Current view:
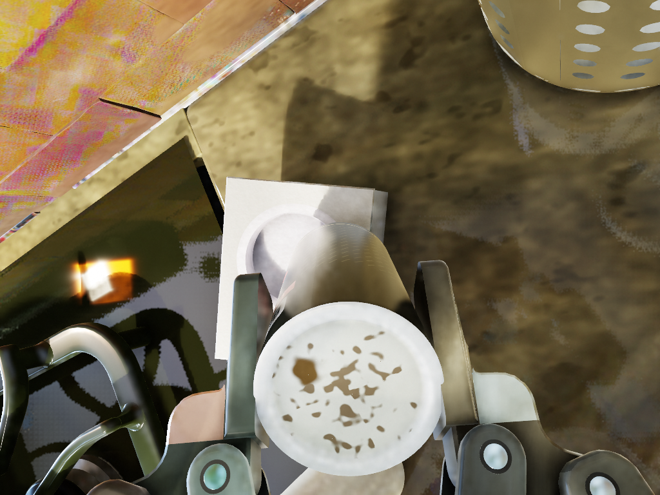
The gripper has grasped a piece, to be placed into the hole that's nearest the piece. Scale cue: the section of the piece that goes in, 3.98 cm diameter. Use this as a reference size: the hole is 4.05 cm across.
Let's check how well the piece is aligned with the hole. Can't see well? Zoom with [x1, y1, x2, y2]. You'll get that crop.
[130, 130, 470, 470]
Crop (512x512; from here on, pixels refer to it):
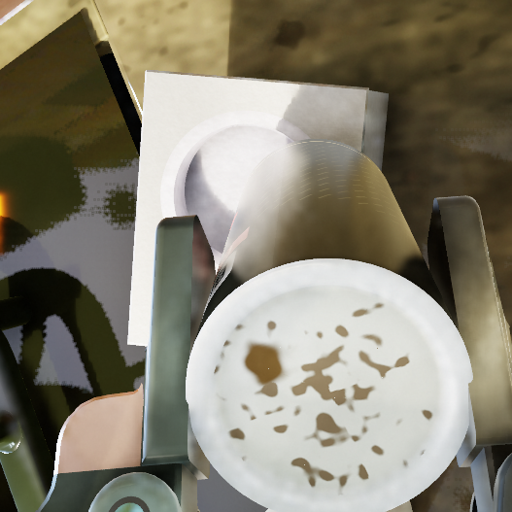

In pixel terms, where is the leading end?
(316, 213)

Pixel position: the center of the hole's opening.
(246, 198)

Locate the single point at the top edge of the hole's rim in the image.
(246, 123)

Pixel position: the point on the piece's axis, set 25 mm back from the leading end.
(317, 244)

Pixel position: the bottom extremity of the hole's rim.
(247, 272)

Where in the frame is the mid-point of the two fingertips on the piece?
(317, 228)

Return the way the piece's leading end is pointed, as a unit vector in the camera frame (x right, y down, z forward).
[0.01, -0.23, 0.97]

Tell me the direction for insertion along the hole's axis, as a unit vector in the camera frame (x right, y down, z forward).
[0.08, -0.08, 0.99]

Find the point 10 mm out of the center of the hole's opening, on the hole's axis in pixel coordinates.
(240, 202)

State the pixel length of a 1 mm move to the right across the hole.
3.7

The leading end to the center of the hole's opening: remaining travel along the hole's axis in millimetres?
Unclear from nearly end-on: about 0 to 12 mm. A side view would settle it.

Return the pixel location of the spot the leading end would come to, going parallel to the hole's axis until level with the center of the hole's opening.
(318, 209)

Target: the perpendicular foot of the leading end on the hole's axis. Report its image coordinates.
(241, 202)

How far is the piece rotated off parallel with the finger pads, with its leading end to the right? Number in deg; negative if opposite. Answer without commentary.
0

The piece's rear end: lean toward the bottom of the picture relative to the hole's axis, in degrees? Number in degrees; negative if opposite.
8

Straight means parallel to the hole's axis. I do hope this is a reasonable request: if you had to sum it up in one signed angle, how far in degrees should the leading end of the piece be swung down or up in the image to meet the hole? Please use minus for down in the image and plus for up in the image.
-8°

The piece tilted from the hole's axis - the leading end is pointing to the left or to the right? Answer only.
Left

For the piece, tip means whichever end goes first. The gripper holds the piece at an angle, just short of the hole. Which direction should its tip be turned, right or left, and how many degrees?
Right, 4 degrees

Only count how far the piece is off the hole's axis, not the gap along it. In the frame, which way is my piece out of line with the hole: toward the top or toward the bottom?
bottom
